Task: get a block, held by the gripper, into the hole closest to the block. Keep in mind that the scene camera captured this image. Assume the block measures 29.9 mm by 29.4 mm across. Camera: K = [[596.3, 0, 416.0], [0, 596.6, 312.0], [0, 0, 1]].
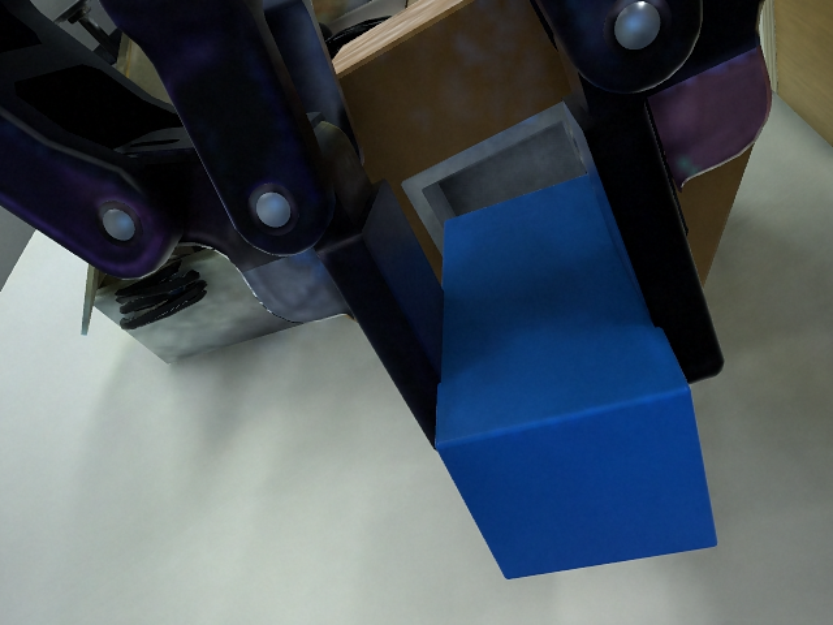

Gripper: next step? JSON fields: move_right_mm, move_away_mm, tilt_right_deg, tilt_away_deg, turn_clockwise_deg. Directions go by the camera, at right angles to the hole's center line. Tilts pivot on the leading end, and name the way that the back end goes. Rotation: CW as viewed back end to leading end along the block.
{"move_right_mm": -0.8, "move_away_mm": -6.3, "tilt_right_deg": 1, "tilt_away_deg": -1, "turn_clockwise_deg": -7}
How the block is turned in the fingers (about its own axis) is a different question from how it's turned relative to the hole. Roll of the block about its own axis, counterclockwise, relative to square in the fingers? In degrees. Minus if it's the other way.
-5
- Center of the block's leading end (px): (534, 259)
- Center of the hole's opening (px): (520, 220)
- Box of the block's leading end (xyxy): [443, 171, 620, 332]
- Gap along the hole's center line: 6.7 mm
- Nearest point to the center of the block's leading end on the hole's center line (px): (524, 234)
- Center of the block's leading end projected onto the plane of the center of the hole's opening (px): (530, 244)
